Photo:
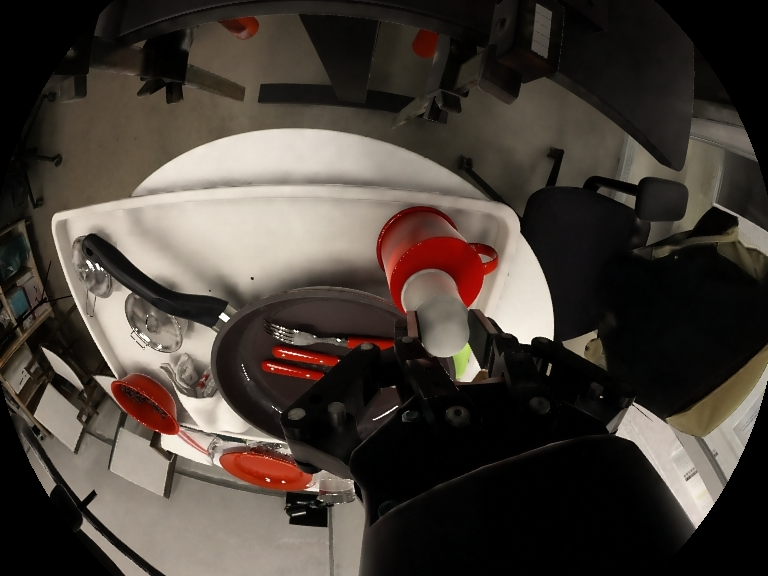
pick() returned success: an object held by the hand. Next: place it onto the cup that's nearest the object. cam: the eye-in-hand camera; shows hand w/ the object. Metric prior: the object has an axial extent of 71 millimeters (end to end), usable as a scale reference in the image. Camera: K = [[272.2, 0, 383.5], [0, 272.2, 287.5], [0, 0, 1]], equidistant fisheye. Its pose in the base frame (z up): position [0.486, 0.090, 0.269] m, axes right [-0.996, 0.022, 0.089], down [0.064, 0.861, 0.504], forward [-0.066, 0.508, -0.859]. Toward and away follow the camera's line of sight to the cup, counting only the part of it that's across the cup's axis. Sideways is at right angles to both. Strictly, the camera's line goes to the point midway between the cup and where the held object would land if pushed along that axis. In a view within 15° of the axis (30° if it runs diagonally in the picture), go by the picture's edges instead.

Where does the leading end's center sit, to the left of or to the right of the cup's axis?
Left

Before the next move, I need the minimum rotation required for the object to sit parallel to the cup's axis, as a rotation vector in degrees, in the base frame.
[-12, -6, 0]

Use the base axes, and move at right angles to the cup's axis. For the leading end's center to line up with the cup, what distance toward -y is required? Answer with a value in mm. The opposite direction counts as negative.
7.5

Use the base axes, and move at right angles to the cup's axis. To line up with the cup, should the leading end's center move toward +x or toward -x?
-x

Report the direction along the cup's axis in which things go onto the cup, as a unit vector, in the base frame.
[0.00, 0.00, -1.00]

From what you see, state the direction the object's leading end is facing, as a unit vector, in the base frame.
[-0.10, 0.21, -0.97]

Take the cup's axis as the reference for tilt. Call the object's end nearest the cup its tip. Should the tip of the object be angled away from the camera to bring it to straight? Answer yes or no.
no

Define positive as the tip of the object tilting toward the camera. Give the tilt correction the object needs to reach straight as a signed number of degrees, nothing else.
13

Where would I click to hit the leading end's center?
[429, 296]

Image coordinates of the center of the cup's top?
[439, 283]

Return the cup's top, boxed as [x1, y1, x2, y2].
[390, 236, 484, 323]

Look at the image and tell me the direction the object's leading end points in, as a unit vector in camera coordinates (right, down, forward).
[0.01, -0.31, 0.95]

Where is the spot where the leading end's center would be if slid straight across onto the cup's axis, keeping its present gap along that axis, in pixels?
[441, 287]

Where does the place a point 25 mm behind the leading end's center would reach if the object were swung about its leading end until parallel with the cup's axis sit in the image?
[437, 314]

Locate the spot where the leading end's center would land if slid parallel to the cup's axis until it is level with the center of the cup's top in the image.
[427, 292]
